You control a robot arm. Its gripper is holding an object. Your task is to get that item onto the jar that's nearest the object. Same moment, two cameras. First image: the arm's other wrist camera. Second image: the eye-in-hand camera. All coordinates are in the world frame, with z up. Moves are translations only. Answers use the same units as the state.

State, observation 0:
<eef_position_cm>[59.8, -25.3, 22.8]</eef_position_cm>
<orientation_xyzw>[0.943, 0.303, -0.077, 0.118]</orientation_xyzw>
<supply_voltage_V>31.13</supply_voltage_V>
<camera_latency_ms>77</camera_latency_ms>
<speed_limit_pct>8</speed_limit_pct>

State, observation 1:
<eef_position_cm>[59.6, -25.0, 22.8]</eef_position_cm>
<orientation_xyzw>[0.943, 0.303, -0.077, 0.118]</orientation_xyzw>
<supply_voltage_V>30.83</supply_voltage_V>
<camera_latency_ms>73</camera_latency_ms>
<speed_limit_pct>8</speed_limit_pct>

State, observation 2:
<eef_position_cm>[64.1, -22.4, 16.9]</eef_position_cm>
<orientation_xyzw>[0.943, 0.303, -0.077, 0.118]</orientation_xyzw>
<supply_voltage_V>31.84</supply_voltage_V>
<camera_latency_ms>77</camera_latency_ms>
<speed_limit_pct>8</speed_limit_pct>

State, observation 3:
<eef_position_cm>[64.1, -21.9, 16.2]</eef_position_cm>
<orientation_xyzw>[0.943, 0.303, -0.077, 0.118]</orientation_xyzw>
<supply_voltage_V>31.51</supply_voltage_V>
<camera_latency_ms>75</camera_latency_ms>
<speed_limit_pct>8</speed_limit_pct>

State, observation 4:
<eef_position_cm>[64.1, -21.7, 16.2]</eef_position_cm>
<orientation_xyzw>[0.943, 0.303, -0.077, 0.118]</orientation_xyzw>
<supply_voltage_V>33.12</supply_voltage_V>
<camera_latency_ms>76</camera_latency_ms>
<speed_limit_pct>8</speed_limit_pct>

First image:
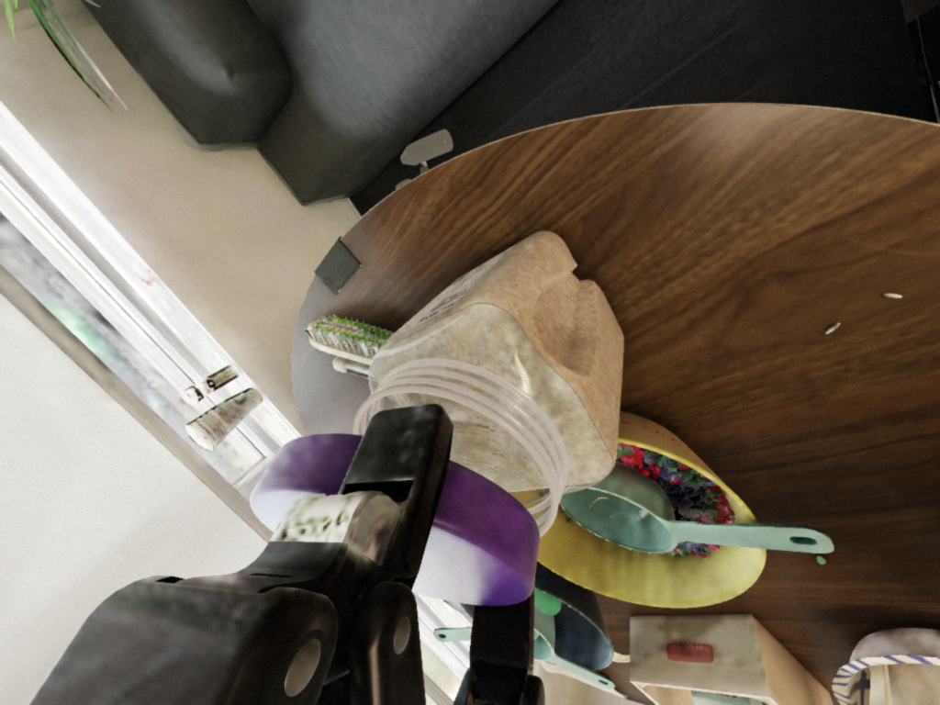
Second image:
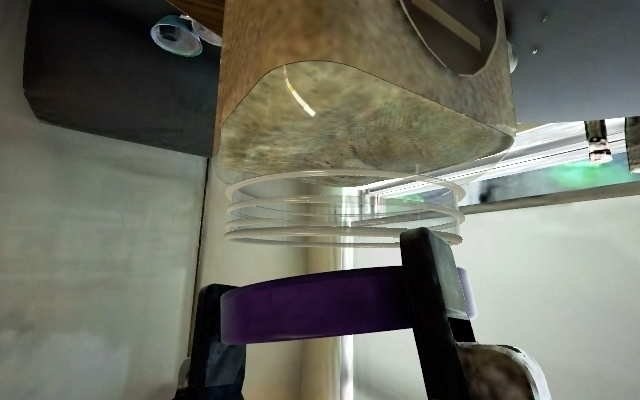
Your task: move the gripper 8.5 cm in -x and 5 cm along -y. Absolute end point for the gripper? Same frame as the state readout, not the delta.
[55.6, -26.7, 16.2]
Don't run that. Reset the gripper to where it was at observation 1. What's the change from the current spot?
[-4.5, -3.3, 6.6]
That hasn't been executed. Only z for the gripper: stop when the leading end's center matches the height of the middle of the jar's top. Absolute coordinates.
[64.1, -21.7, 14.4]
